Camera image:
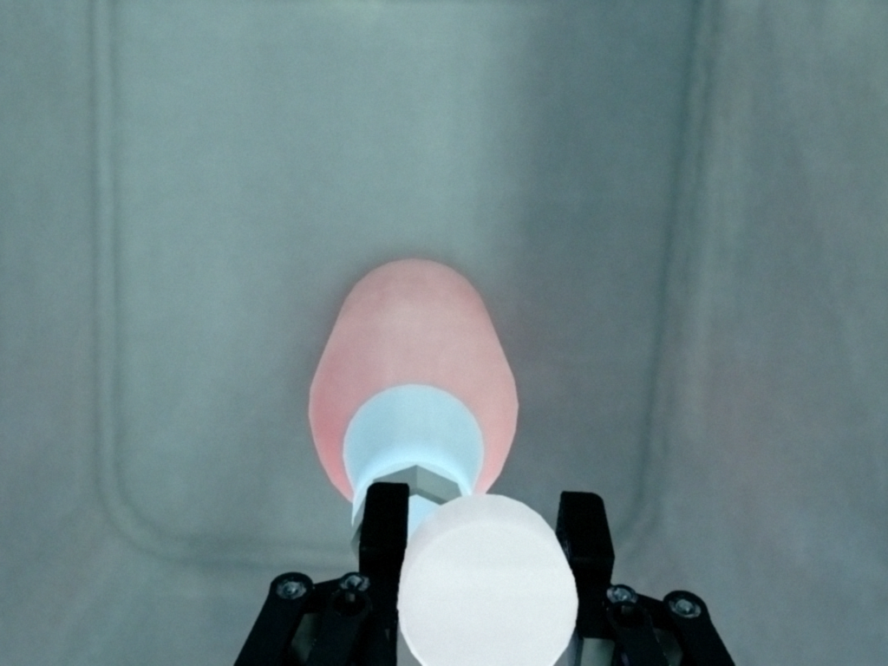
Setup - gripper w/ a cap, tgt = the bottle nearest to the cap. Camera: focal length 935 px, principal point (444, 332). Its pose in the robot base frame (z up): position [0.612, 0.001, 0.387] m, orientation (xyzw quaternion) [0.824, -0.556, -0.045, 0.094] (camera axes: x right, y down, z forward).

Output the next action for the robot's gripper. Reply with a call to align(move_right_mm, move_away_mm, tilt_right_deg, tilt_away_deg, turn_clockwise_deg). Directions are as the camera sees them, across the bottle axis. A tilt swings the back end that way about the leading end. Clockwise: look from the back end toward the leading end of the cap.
align(-12.9, 0.4, 1, 8, 0)

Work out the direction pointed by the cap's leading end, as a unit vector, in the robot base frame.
[-0.12, -0.08, -0.99]

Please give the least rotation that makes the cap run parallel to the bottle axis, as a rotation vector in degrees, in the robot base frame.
[4, -7, 0]

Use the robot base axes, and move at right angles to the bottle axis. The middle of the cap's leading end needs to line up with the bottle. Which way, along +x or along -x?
-x

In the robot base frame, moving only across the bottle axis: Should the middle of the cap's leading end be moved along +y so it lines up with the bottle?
yes

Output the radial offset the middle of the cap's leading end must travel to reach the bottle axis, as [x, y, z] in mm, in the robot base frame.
[-6.0, 11.4, 0.0]

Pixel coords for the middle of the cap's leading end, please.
(483, 574)

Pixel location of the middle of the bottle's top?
(412, 546)

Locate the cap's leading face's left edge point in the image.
(401, 581)

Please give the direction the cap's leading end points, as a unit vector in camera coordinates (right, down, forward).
[-0.01, -0.07, 1.00]

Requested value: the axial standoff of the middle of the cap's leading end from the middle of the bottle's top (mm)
15.0

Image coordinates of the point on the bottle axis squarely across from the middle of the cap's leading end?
(412, 582)

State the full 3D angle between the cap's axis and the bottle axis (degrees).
8
